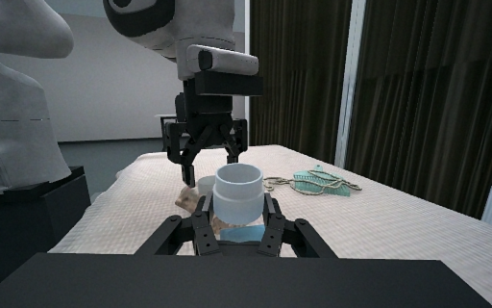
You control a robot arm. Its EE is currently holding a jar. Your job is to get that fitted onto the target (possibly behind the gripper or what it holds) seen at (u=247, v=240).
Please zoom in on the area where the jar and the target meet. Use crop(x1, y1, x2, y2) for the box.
crop(160, 130, 310, 280)
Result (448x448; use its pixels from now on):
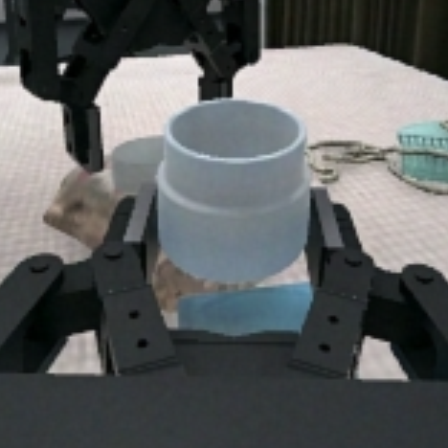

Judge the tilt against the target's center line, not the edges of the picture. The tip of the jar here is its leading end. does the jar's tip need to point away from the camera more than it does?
no

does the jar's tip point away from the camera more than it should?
yes

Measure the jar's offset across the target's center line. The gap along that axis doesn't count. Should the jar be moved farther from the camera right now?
No

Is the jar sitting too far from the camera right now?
Yes

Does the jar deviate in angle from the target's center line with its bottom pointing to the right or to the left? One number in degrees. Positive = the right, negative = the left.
-2
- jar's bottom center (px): (233, 234)
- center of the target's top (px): (259, 330)
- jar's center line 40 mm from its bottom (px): (235, 129)
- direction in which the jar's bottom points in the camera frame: [-0.03, 0.93, 0.36]
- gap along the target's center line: 28.4 mm
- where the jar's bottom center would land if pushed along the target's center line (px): (234, 308)
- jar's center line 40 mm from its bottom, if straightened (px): (231, 122)
